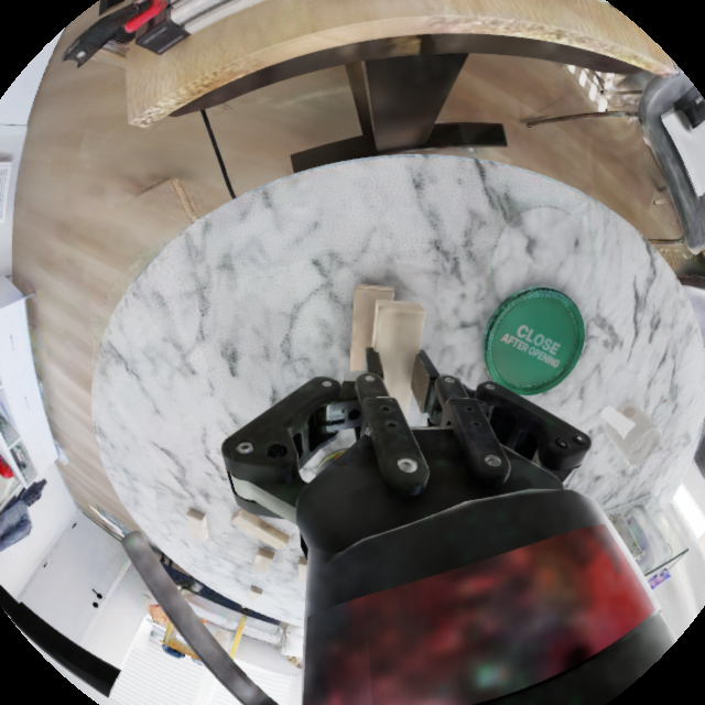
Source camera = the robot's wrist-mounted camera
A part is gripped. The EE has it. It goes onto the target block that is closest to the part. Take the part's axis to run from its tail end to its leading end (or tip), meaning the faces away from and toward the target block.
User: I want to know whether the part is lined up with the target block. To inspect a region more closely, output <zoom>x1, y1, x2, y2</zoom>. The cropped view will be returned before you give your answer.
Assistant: <zoom>300, 230, 530, 460</zoom>
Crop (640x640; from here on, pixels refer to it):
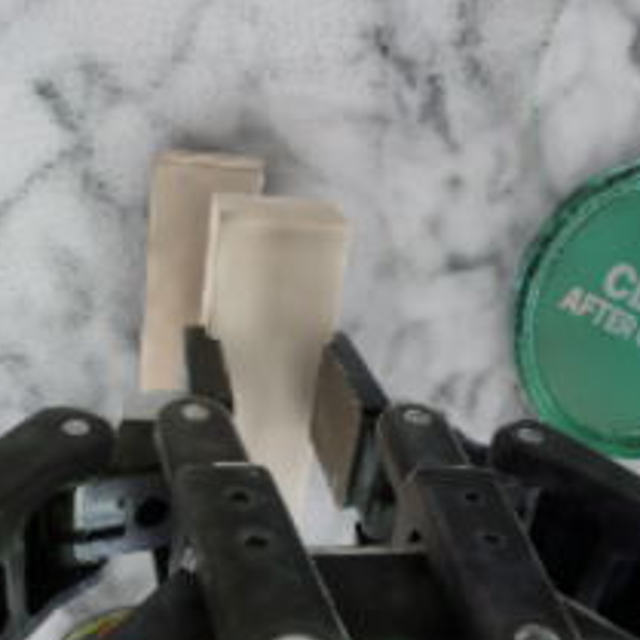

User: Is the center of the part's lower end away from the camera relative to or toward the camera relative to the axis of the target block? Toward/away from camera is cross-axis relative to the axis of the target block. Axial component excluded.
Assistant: away

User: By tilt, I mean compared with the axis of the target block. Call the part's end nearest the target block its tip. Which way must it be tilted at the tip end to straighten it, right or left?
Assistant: right

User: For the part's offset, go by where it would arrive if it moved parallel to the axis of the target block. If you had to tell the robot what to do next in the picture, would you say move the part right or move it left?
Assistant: I'd say move it left.

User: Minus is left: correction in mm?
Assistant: -13.9 mm

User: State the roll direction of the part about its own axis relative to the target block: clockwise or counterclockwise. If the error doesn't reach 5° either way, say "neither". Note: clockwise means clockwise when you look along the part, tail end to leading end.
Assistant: neither

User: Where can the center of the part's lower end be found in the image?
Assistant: (253, 363)

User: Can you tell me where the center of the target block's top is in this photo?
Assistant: (195, 320)

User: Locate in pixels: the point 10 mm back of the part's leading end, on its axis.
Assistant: (260, 385)

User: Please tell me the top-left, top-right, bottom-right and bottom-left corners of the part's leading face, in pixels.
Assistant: (212, 191), (334, 200), (285, 503), (182, 501)

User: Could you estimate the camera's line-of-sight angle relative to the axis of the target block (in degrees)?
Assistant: 23

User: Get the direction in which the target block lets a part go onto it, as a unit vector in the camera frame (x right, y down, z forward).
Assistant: [0.11, -0.41, 0.91]

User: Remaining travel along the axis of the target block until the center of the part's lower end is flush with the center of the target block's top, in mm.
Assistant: 18.6 mm

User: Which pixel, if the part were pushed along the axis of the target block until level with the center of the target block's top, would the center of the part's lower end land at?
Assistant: (253, 329)

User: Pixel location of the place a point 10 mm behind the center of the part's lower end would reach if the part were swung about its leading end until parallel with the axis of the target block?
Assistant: (254, 384)
